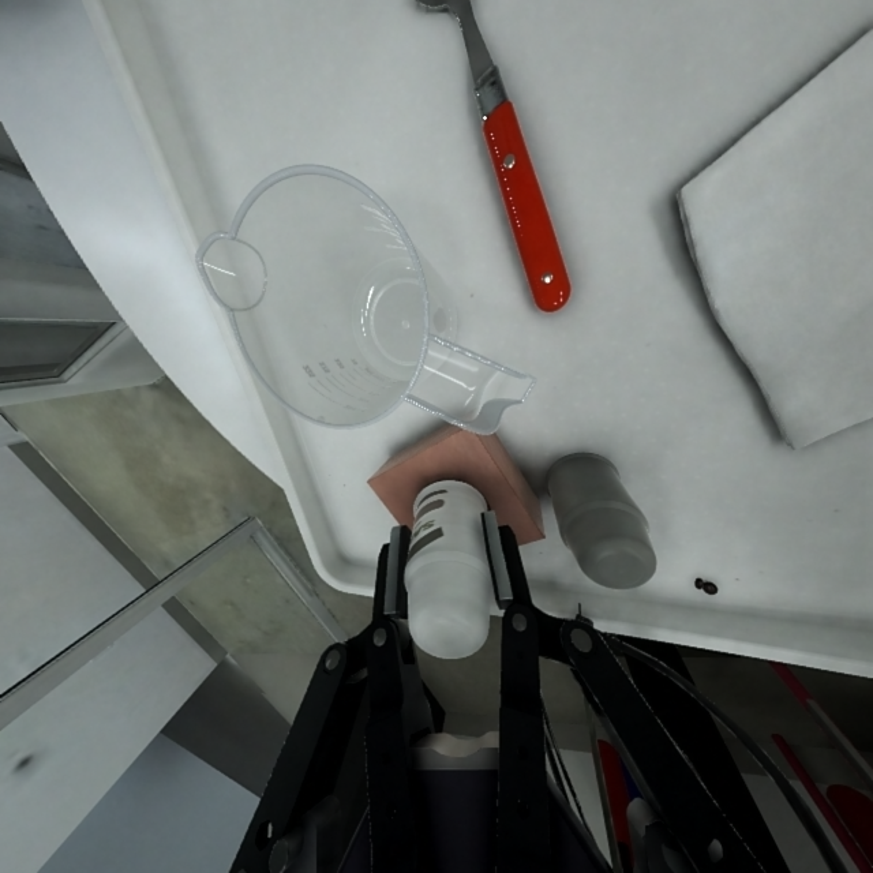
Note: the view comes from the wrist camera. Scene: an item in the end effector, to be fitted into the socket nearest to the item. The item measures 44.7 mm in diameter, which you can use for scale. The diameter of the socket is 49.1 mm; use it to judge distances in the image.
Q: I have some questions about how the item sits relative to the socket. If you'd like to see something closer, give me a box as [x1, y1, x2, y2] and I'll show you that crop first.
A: [270, 410, 540, 680]
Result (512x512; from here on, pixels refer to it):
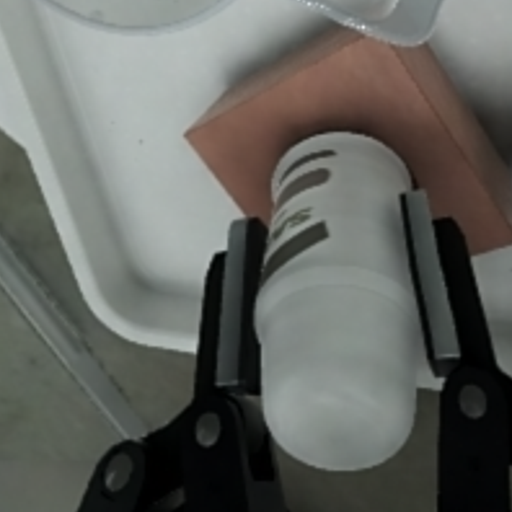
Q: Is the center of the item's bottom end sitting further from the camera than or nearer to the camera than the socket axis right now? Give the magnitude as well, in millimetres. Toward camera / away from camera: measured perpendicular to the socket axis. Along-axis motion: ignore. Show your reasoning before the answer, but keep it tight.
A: Leading end at (341, 188), socket at (346, 192)
Gap along the axis ≈ 6.7 mm
Pushed straight in, it lands at (345, 175)
Its miss has a component of 15.6 px nearer to the camera
Scale that way ≈ 2.35 px/mm
Offset = 15.6 / 2.35 = 6.6 mm
Answer: nearer, 6.6 mm
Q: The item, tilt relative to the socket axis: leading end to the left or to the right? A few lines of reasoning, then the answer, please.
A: Leading end at (341, 188)
50 mm back along its center line: (339, 330)
If it were straight, that would be at (294, 322)
The difference has a component of 45.6 px to the right
At about 4.42 px/mm, that's 45.6 / 4.42 = 10.3 mm
Its tail end leans asin(10.3 / 50) = 12° that way, so its leading end points to the left
Answer: left
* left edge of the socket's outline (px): (280, 167)
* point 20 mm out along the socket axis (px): (333, 234)
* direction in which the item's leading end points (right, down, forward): [0.06, -0.39, 0.92]
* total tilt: 12°
